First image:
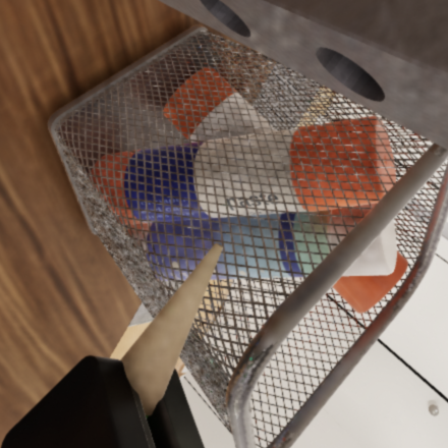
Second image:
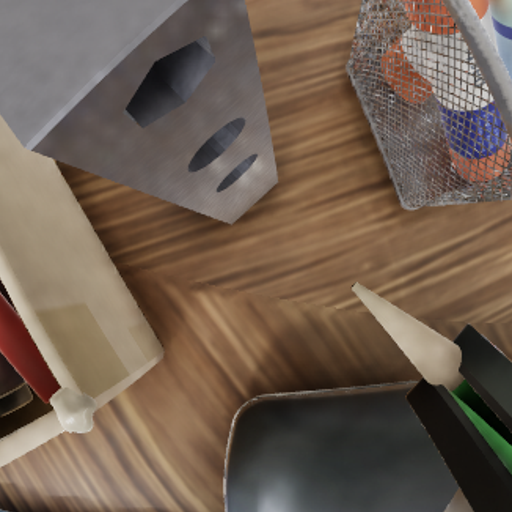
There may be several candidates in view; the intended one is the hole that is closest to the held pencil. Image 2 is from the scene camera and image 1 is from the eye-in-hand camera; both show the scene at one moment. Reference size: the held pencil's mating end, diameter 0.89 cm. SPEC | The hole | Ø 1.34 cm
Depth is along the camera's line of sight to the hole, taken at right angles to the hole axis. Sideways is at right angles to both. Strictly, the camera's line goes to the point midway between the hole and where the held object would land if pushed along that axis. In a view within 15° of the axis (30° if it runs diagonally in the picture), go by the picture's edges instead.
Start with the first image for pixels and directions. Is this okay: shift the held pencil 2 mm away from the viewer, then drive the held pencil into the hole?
No. That move goes the wrong way. Swing the held pencil's tail end 7 degrees to the left and 5 degrees toward the viewer, pivoting on its leading end. Shift the held pencil 2 mm toward the viewer. Then slide it straight in.
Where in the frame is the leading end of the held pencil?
(219, 244)
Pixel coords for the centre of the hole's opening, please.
(349, 74)
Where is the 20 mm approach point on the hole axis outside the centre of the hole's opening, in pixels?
(273, 174)
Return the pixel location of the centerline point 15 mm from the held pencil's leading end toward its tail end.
(167, 333)
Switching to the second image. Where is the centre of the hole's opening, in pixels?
(217, 145)
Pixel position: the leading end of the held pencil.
(353, 284)
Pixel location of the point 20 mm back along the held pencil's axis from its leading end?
(436, 358)
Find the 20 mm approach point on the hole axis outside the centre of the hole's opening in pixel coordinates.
(295, 231)
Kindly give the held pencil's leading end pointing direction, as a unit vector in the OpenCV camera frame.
[-0.71, -0.62, 0.33]
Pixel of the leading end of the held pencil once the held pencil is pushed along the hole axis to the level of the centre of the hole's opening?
(223, 141)
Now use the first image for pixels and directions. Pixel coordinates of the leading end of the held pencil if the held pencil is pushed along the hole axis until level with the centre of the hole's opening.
(347, 77)
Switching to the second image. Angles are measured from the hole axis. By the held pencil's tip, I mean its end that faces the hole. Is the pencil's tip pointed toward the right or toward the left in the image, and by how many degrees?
Toward the left, 8°
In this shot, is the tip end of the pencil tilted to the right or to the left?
It's tilted to the left.
